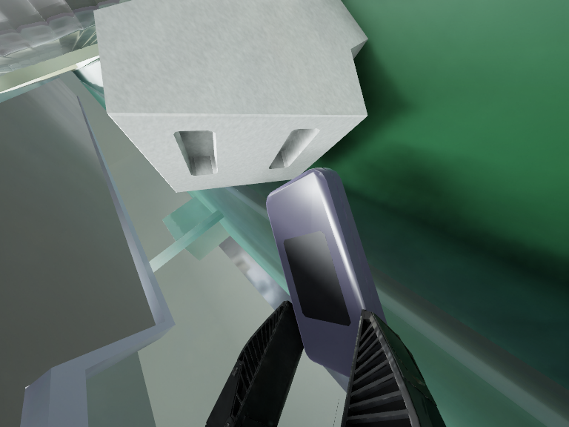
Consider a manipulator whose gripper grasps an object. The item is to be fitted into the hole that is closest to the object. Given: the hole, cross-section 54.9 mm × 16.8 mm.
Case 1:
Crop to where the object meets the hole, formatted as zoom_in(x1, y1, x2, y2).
zoom_in(130, 40, 480, 390)
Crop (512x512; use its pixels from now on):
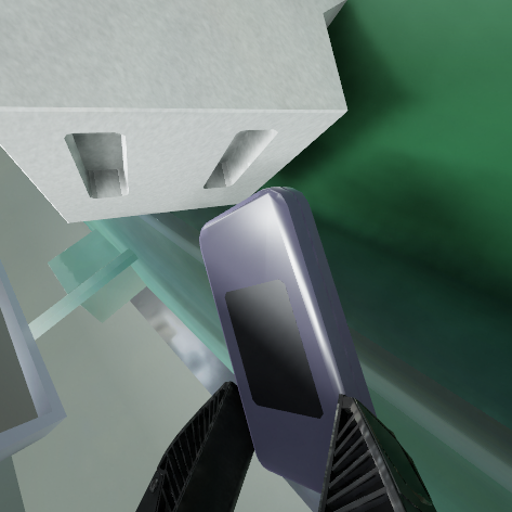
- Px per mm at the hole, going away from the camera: 0.9
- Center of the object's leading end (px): (241, 206)
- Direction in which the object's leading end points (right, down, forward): [-0.27, -0.96, 0.11]
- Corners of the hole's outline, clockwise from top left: (238, 130), (281, 129), (231, 186), (201, 189)
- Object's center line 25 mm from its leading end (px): (258, 263)
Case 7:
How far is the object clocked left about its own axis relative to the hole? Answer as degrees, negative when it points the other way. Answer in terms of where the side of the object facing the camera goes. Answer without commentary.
-21.4
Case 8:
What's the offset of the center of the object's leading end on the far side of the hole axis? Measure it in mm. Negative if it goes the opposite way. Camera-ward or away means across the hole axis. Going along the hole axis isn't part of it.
-3.8
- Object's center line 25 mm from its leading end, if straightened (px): (254, 264)
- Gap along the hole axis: 20.0 mm
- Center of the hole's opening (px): (234, 164)
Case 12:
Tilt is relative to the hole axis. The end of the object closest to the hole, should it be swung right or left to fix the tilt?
It should be swung right.
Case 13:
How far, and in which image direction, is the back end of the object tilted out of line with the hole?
4.0° to the right
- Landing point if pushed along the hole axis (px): (232, 161)
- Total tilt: 4.0°
